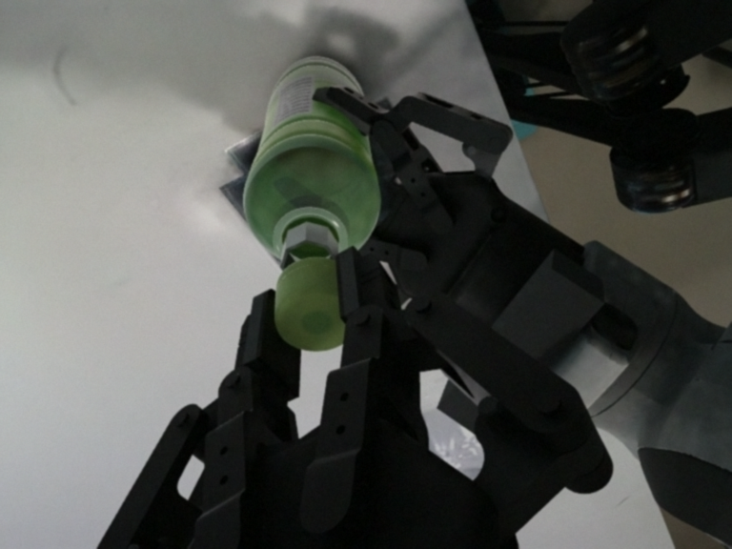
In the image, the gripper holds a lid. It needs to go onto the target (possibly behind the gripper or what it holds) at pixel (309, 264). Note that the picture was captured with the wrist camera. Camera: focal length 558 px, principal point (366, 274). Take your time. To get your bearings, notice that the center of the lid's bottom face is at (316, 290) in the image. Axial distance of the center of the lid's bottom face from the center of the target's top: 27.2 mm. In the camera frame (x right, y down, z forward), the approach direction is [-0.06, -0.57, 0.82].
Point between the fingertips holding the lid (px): (318, 299)
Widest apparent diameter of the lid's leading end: 80 px
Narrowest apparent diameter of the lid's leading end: 63 px
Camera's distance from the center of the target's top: 22.9 cm
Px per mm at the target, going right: 2.5
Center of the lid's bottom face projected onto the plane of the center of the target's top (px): (317, 250)
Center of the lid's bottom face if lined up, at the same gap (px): (307, 305)

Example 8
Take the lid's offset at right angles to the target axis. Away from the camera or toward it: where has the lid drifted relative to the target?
Toward it

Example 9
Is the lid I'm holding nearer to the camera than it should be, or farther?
It's nearer than it should be.
